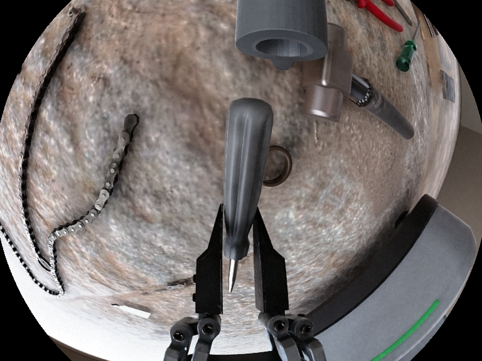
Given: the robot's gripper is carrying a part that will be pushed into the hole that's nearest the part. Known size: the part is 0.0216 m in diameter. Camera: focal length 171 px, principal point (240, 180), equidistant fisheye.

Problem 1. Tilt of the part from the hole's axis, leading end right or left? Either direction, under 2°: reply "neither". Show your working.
Leading end at (252, 98)
50 mm back along its center line: (241, 198)
If it were straight, that would be at (246, 196)
The difference has a component of 4.9 px left
At about 1.87 px/mm, that's 4.9 / 1.87 = 2.6 mm
Its rear end leans asin(2.6 / 50) = 3° that way, so its leading end points right
Answer: right

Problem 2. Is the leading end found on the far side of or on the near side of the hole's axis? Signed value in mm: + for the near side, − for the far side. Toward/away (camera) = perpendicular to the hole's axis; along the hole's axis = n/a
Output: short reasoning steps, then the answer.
Leading end at (252, 98), hole at (281, 48)
Gap along the axis ≈ 27.9 mm
Pushed straight in, it lands at (254, 43)
Its miss has a component of 4.1 px to the near side
Scale that way ≈ 0.71 px/mm
Offset = 4.1 / 0.71 = 5.8 mm
Answer: +5.8

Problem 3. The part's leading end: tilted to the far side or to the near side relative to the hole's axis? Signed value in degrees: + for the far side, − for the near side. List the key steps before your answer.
Leading end at (252, 98)
50 mm back along its center line: (241, 198)
If it were straight, that would be at (246, 196)
The difference has a component of 2.1 px to the near side
At about 0.95 px/mm, that's 2.1 / 0.95 = 2.2 mm
Its rear end leans asin(2.2 / 50) = 3° that way, so its leading end points to the far side
Answer: +3
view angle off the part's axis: 84°
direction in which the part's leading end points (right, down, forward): [0.10, -0.92, -0.37]
